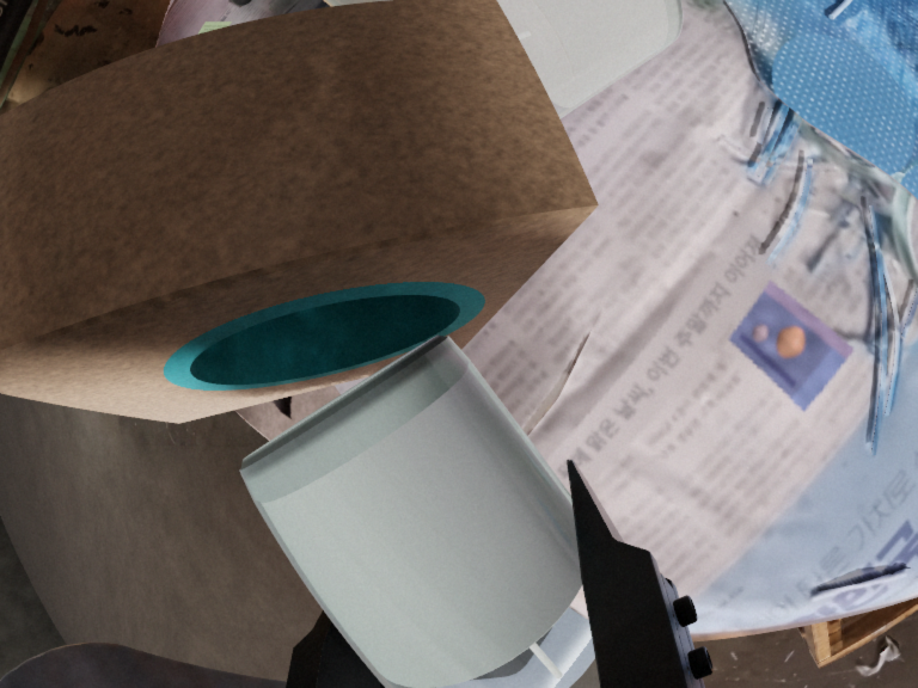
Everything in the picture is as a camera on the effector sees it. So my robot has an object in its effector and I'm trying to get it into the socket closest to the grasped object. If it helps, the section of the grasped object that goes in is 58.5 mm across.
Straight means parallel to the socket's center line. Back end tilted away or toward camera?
away
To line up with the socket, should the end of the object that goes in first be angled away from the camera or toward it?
away
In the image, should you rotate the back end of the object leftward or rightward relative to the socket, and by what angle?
Leftward, 19°
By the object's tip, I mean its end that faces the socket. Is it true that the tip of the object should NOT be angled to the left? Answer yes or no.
yes
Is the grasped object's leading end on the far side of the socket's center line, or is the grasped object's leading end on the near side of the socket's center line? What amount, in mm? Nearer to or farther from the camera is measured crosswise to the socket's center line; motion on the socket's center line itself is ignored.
near side, 6.2 mm
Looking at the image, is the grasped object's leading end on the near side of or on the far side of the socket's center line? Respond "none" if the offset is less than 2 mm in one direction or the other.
near side
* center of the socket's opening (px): [326, 348]
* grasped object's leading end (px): [339, 396]
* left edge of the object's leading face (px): [238, 461]
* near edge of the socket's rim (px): [317, 306]
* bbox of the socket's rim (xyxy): [190, 294, 460, 384]
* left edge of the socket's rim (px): [197, 379]
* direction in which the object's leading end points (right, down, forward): [-0.53, -0.85, -0.05]
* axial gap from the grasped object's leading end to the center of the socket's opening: 12.2 mm
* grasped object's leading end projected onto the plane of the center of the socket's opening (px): [326, 341]
